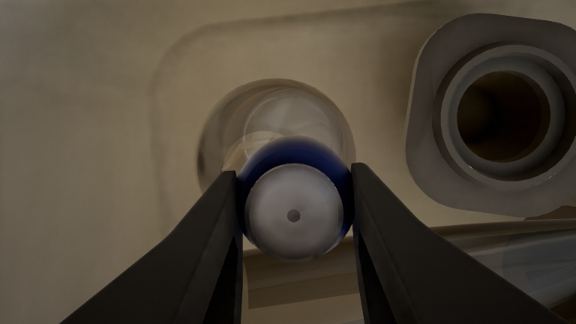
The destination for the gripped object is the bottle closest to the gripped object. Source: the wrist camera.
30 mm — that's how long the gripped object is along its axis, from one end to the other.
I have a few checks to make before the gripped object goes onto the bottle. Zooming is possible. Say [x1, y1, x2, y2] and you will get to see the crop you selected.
[170, 70, 410, 310]
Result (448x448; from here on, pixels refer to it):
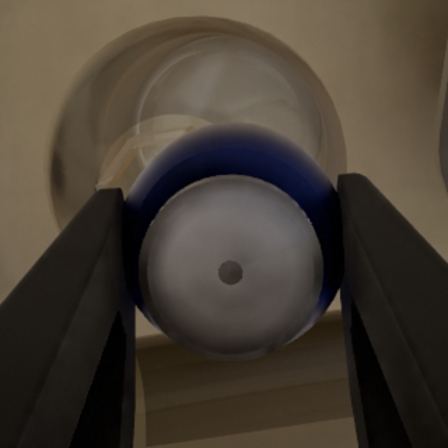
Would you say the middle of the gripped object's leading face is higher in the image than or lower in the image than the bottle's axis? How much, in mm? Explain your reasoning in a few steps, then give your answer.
Leading end at (233, 226), bottle at (168, 202)
Gap along the axis ≈ 18.1 mm
Pushed straight on, it lands at (238, 208)
Its miss has a component of 5.4 px toward the bottom of the picture
Scale that way ≈ 6.97 px/mm
Offset = 5.4 / 6.97 = 0.8 mm
Answer: 0.8 mm lower
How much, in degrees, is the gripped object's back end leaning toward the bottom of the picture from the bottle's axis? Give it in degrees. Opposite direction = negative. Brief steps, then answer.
Leading end at (233, 226)
30 mm back along its center line: (230, 272)
If it were straight, that would be at (222, 270)
The difference has a component of 2.2 px toward the bottom of the picture
At about 10.05 px/mm, that's 2.2 / 10.05 = 0.2 mm
Its back end leans asin(0.2 / 30) = 0° that way
Answer: 0
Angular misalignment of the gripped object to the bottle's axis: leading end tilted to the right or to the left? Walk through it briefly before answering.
Leading end at (233, 226)
30 mm back along its center line: (230, 272)
If it were straight, that would be at (222, 270)
The difference has a component of 8.4 px to the right
At about 10.17 px/mm, that's 8.4 / 10.17 = 0.8 mm
Its back end leans asin(0.8 / 30) = 2° that way, so its leading end points to the left
Answer: left
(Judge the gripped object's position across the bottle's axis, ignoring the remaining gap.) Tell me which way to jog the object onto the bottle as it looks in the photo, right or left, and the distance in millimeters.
Left, 10.1 millimeters
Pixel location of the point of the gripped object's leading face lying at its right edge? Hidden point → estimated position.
(339, 227)
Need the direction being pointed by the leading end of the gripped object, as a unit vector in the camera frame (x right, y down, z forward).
[0.02, -0.10, 0.99]
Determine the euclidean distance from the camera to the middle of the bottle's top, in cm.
15.6 cm
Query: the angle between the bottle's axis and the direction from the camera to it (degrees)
9
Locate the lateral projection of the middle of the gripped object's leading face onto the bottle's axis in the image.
(154, 220)
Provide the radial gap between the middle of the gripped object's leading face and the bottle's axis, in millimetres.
10.1
